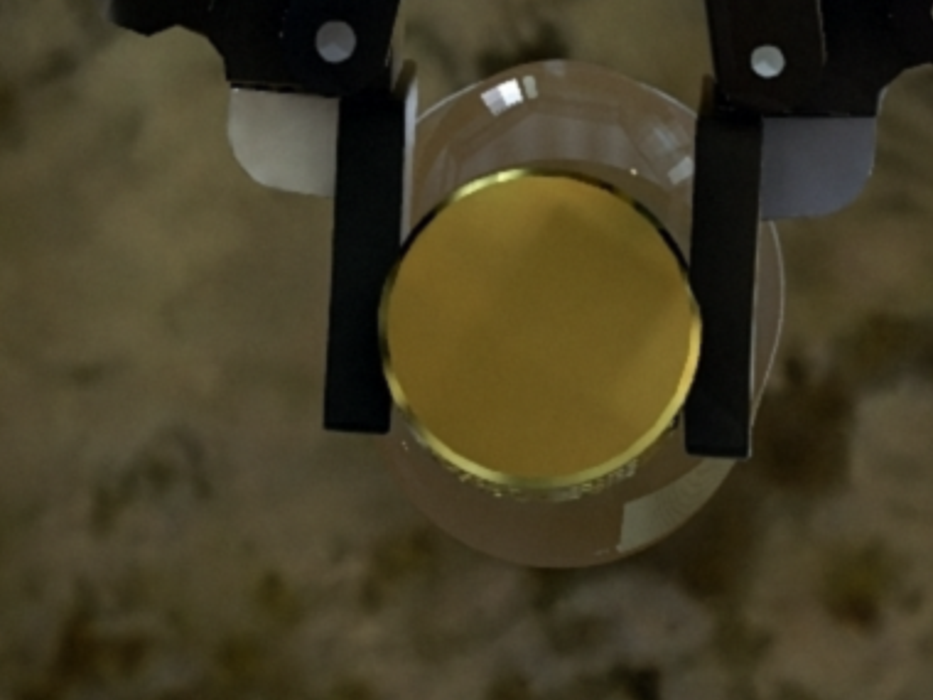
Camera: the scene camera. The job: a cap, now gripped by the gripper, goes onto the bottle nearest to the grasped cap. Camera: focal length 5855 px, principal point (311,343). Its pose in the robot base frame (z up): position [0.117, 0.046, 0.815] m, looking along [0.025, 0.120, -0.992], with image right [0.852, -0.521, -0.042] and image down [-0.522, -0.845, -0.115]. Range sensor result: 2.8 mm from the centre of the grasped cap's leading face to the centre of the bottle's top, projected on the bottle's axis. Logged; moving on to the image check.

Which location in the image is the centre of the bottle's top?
(559,204)

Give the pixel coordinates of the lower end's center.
(542,346)

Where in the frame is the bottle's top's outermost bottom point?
(560,350)

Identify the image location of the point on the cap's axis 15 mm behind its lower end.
(539,330)

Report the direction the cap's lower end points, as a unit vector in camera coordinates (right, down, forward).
[0.06, 0.11, 0.99]

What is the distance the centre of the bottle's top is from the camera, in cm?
64.6 cm

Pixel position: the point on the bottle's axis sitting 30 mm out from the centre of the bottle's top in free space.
(559,164)

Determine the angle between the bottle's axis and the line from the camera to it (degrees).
8°

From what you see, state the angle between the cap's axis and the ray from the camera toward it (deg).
7°

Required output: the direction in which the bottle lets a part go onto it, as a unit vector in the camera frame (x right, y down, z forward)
[0.04, 0.11, 0.99]

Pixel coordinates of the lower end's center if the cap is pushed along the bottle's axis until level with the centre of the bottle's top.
(542,349)

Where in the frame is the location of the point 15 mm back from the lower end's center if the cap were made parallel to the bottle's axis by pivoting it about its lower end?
(542,330)

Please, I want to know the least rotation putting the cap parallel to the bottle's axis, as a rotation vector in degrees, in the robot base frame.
[0, 1, 0]

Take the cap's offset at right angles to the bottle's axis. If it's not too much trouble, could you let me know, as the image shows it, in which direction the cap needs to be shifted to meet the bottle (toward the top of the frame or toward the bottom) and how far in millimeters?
Toward the top of the frame, 16 mm

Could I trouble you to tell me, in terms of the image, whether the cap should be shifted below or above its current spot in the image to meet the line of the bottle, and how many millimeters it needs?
Above, 16 mm

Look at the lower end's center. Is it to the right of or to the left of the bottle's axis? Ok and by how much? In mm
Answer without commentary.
Left, 2 mm

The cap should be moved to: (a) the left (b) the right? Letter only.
b

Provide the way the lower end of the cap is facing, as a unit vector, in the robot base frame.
[0.01, -0.01, -1.00]

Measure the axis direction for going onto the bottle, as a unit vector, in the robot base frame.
[0.00, 0.00, -1.00]

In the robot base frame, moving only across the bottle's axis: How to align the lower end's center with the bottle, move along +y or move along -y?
+y
